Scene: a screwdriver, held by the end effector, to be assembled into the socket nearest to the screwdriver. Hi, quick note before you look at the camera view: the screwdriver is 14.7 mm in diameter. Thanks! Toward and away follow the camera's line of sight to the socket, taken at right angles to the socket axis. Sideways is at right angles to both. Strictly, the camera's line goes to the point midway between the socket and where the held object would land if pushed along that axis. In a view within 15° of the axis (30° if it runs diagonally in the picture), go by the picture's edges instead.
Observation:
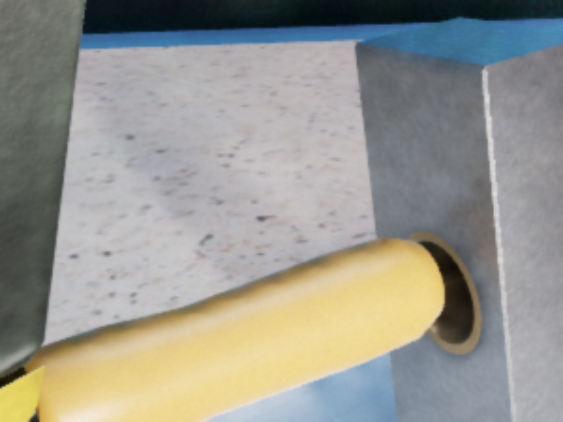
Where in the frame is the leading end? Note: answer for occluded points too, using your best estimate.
(423, 278)
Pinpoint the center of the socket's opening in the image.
(439, 292)
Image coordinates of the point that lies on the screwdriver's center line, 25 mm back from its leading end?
(268, 335)
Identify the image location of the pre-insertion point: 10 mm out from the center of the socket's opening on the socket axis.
(383, 315)
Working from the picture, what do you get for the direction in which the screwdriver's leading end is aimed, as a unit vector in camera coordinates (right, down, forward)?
[0.83, -0.15, 0.54]
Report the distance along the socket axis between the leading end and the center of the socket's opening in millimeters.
5.3 mm
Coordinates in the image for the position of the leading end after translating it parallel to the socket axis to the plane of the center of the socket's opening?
(453, 266)
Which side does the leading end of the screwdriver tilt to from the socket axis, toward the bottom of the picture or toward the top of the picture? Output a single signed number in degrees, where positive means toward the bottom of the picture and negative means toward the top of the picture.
2
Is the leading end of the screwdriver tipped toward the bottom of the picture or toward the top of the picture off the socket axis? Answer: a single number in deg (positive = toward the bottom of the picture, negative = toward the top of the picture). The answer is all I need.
2
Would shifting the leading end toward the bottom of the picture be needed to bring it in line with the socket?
yes
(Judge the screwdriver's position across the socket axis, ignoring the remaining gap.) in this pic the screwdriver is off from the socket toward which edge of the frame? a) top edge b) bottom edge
a
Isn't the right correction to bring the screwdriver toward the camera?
No
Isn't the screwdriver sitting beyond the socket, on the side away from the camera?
No
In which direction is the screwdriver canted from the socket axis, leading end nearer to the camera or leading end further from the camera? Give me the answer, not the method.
further
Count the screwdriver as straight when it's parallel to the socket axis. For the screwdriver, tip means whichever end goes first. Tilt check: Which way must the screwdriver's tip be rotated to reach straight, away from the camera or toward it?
The tip must be rotated 3° toward the camera.
